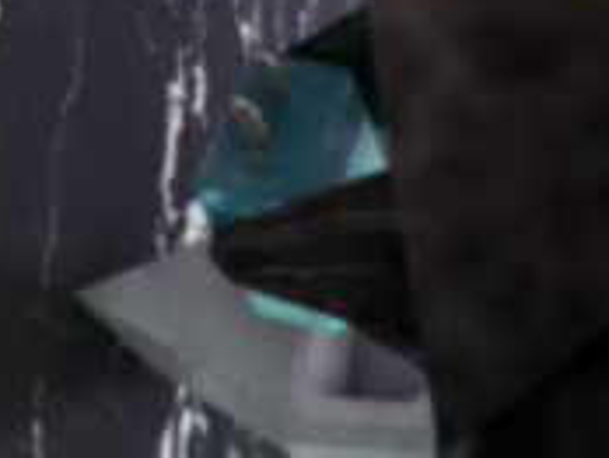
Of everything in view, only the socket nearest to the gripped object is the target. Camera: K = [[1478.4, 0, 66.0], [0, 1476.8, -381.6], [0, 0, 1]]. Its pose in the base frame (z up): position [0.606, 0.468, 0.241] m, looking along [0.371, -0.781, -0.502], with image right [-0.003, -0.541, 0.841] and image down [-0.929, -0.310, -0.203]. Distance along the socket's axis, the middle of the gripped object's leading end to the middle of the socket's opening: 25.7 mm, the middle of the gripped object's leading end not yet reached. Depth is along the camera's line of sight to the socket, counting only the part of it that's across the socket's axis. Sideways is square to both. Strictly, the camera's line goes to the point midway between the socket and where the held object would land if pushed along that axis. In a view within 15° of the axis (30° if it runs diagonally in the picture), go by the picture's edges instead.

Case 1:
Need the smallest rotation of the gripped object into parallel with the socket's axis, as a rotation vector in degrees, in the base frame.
[-5, 3, 9]
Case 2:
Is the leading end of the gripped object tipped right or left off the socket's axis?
left
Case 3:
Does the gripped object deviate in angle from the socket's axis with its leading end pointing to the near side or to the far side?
near side
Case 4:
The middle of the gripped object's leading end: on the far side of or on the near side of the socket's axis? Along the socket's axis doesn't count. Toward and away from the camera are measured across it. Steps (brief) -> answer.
Leading end at [325, 252], socket at [375, 302]
Gap along the axis ≈ 25.7 mm
Pushed straight in, it lands at [366, 302]
Its miss has a component of 6.6 px to the far side
Scale that way ≈ 3.82 px/mm
Offset = 6.6 / 3.82 = 1.7 mm
Answer: far side
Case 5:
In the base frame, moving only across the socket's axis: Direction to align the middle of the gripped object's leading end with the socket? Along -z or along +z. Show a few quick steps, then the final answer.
Move right ≈ 1.6 mm, along [0.63, -0.33, 0.71]
Move to the far side ≈ -1.7 mm, along [0.63, -0.33, -0.71]
z: 1.6 × 0.71 + -1.7 × -0.71 = 2.3 mm
Answer: +z
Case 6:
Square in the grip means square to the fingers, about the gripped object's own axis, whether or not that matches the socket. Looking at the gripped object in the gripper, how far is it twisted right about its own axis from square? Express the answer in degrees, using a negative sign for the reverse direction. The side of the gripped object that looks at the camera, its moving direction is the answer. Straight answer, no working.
-10
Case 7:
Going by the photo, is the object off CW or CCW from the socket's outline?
It's off 9° CW.
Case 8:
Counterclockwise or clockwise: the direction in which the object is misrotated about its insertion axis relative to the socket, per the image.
clockwise
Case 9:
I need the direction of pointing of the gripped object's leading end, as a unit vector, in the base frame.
[-0.59, -0.80, -0.10]
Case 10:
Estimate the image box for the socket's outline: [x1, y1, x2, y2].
[304, 213, 443, 404]
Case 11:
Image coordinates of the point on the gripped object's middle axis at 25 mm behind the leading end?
[296, 184]
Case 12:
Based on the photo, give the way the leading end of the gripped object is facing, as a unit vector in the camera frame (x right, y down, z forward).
[0.35, 0.82, 0.46]
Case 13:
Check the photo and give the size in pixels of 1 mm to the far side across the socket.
3.8
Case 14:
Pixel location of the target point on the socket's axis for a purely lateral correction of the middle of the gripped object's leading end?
[335, 252]
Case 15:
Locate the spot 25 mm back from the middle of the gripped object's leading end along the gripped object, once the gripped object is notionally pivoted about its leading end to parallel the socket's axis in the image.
[283, 199]
